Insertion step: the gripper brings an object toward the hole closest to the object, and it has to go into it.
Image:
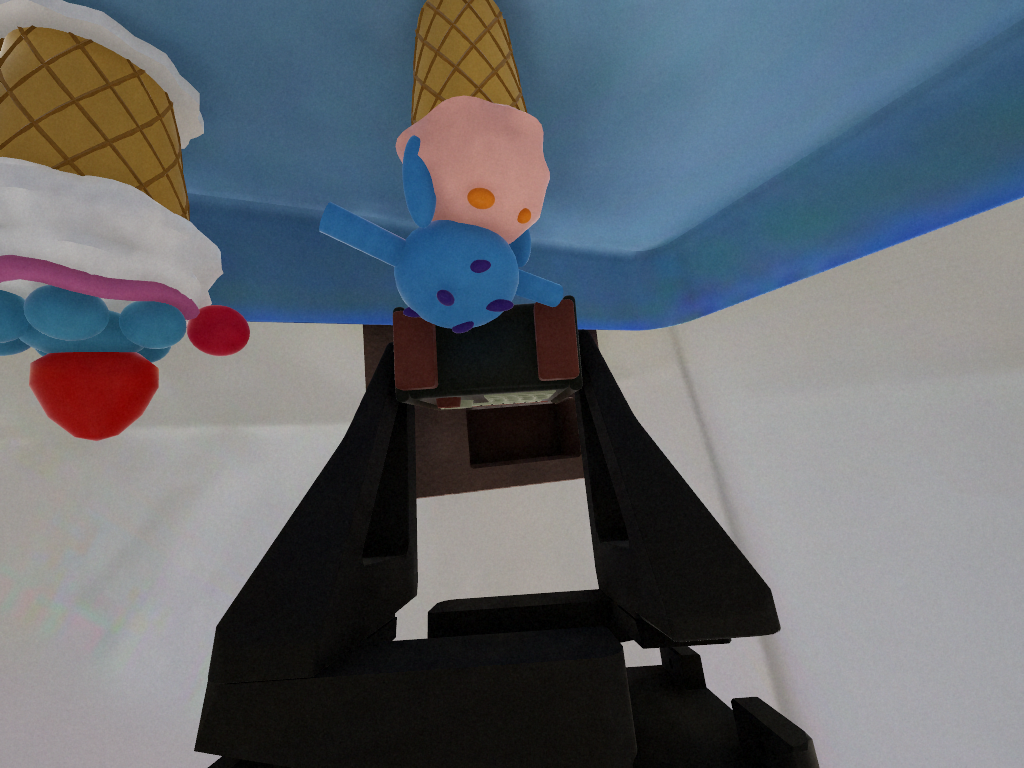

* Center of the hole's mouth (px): [524, 431]
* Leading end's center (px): [496, 376]
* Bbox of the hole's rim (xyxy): [465, 396, 581, 469]
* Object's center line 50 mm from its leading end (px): [488, 353]
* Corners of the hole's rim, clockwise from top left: [465, 405], [574, 396], [581, 456], [470, 469]
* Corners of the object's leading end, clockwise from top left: [436, 350], [552, 342], [557, 402], [439, 410]
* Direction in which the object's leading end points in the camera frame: [0.01, 0.11, 0.99]
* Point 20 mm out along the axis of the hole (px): [534, 430]
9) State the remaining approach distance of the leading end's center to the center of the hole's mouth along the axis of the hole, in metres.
Unclear when looking along the axis: probably 0.014 to 0.033 m. A side view would settle it.
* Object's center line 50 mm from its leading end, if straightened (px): [520, 347]
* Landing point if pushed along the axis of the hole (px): [490, 383]
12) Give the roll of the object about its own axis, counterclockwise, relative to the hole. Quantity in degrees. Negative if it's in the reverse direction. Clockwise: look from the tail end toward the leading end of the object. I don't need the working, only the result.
-1
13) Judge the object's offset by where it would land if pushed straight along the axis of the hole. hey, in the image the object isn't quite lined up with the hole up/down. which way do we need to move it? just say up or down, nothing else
down
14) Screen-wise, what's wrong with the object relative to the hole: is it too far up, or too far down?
It's too far up on the screen.
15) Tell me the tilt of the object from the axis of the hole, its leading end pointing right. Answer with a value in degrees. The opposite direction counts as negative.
+11
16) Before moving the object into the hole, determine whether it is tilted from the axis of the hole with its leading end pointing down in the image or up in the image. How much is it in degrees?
Up, 2 degrees
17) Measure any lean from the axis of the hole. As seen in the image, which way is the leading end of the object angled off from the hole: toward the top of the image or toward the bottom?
top
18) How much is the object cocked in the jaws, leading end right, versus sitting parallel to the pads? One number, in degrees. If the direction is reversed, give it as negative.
0
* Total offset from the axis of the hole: 0.027 m
